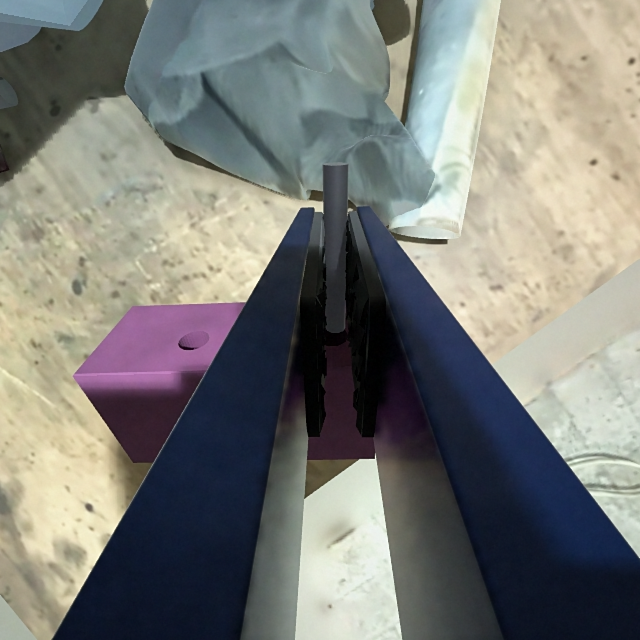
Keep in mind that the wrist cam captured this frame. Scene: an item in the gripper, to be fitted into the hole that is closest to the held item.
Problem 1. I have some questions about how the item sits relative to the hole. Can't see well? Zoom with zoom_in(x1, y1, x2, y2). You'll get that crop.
zoom_in(270, 230, 410, 370)
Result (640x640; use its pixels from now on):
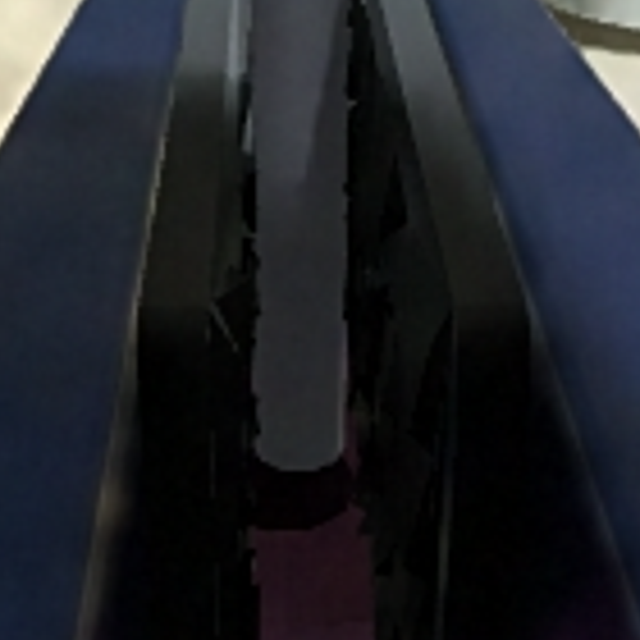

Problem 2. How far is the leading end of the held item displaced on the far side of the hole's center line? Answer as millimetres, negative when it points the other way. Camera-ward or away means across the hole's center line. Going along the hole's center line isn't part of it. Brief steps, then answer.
Leading end at [298, 446], hole at [285, 484]
Gap along the axis ≈ 0.7 mm
Pushed straight in, it lands at [298, 454]
Its miss has a component of 30.1 px further from the camera
Scale that way ≈ 9.44 px/mm
Offset = 30.1 / 9.44 = 3.2 mm
Answer: 3.2

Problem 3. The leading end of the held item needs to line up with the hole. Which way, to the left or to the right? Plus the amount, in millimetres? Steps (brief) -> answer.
Leading end at [298, 446], hole at [285, 484]
Gap along the axis ≈ 0.7 mm
Pushed straight in, it lands at [298, 454]
Its miss has a component of 13.5 px to the right
Scale that way ≈ 15.24 px/mm
Offset = 13.5 / 15.24 = 0.9 mm
Answer: 0.9 mm left

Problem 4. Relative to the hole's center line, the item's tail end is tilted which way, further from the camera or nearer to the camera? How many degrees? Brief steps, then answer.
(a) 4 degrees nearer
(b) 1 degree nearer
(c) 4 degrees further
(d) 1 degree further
If it were straight, the item would be seen about 53° from end-on
It's seen about 57° from end-on
Its tail end leans 57 - 53 = 4° further from the camera, so its leading end points nearer to the camera
Answer: c
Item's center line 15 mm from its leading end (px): [298, 240]
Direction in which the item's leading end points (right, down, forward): [0.02, 0.85, 0.53]
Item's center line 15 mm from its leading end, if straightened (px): [293, 248]
